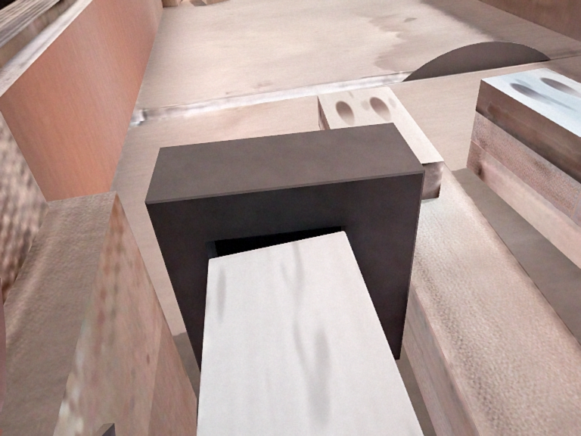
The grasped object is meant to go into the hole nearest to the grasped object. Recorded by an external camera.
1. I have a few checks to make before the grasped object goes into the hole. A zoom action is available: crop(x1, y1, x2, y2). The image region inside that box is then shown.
crop(130, 126, 440, 436)
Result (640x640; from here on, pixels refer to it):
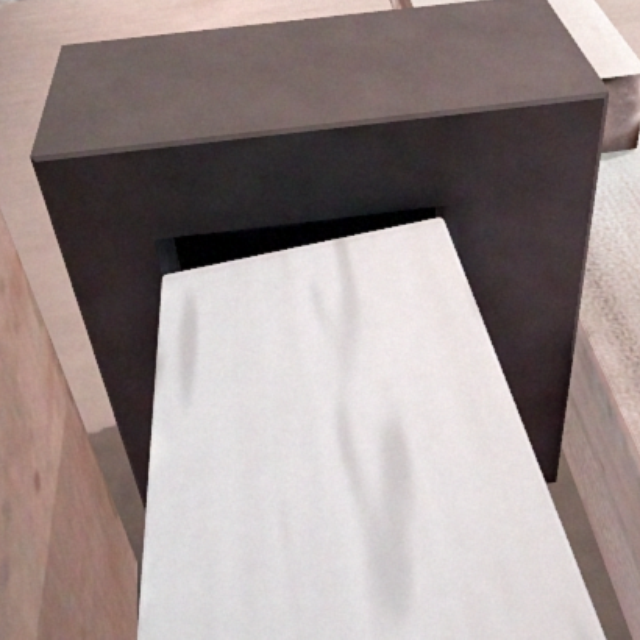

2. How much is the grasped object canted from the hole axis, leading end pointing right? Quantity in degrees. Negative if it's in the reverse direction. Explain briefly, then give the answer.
Leading end at [314, 295]
30 mm back along its center line: [337, 443]
If it were straight, that would be at [334, 454]
The difference has a component of 4.0 px right
At about 7.78 px/mm, that's 4.0 / 7.78 = 0.5 mm
Its tail end leans asin(0.5 / 30) = 1° that way, so its leading end points left
Answer: -1

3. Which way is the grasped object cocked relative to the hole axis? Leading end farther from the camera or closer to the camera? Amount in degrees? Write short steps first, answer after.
If it were straight, the grasped object would be seen about 43° from end-on
It's seen about 39° from end-on
Its tail end leans 43 - 39 = 4° closer to the camera, so its leading end points farther from the camera
Answer: 4° farther

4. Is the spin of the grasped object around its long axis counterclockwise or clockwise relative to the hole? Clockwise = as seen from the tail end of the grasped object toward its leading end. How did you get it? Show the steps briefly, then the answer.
Across its leading end, its midline runs from [178, 323] to [449, 267]
Matched to the hole, that would run from [175, 313] to [450, 277]
So it's rolled about 6° counterclockwise
Answer: counterclockwise

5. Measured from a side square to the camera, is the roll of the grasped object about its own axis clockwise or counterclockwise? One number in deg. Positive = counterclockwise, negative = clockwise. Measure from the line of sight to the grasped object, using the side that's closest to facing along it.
+4

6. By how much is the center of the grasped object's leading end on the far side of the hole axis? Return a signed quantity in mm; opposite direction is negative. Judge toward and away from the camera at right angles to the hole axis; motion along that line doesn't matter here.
-0.1

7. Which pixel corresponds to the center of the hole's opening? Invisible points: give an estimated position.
[313, 278]

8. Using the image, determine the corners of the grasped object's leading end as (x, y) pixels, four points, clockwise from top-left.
[161, 274], [442, 215], [455, 315], [195, 369]

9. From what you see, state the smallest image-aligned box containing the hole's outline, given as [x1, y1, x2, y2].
[153, 204, 458, 347]

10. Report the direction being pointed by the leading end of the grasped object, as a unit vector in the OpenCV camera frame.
[-0.11, -0.53, 0.84]

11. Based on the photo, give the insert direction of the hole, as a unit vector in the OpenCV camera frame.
[-0.10, -0.60, 0.80]

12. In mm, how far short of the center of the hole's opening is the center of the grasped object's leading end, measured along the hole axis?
3.9 mm

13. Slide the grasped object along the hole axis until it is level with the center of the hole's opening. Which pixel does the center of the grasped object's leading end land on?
[312, 278]
